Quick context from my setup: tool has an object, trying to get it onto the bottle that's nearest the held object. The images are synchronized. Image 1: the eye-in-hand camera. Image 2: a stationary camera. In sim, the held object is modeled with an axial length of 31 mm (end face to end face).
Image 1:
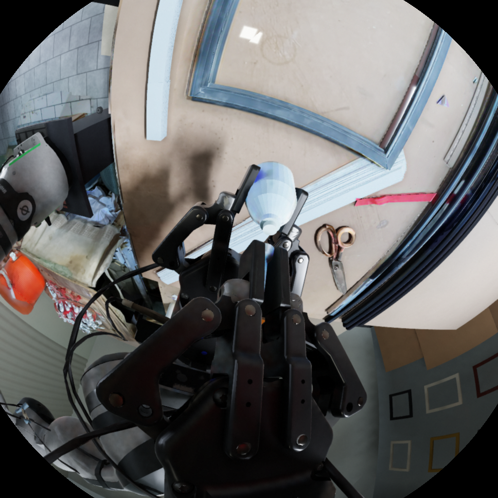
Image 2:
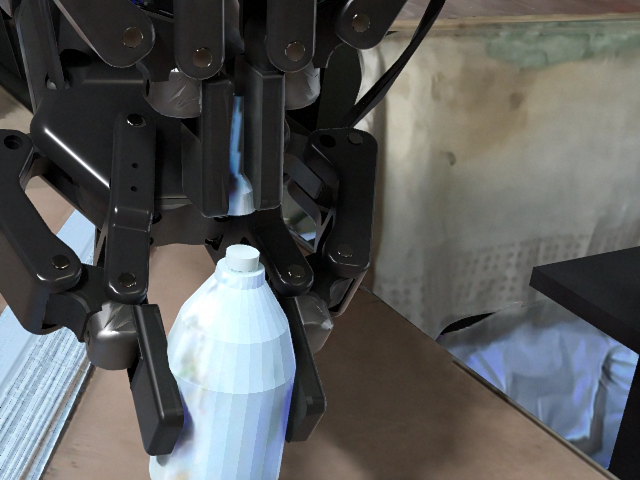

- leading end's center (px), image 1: [264, 250]
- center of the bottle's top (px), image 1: [269, 230]
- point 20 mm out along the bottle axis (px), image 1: [268, 253]
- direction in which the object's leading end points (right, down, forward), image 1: [0.09, -0.76, 0.64]
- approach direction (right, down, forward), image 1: [0.11, -0.72, 0.69]
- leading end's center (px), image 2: [232, 206]
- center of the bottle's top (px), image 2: [243, 251]
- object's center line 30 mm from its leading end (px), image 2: [239, 100]
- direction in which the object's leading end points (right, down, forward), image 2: [-0.08, 0.92, 0.38]
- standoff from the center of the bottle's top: 9.6 mm
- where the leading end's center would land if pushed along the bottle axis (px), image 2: [228, 238]
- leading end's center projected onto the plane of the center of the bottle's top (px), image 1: [264, 239]
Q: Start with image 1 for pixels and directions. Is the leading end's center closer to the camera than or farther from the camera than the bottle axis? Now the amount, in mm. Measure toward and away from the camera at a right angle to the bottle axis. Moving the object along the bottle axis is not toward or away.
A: farther, 8.2 mm
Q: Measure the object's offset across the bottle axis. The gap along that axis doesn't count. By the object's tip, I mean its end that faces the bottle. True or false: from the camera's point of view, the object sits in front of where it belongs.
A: False
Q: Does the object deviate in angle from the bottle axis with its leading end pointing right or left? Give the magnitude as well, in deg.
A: left, 1°
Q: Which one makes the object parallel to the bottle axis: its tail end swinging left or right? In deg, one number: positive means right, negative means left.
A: -1
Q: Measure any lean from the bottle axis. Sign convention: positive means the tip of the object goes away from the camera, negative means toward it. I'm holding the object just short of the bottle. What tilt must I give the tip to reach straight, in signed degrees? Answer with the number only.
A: 4
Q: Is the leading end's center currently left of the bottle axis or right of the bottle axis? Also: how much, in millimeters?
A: left, 2.8 mm
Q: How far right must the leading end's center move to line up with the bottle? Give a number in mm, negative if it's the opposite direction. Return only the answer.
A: +2.8
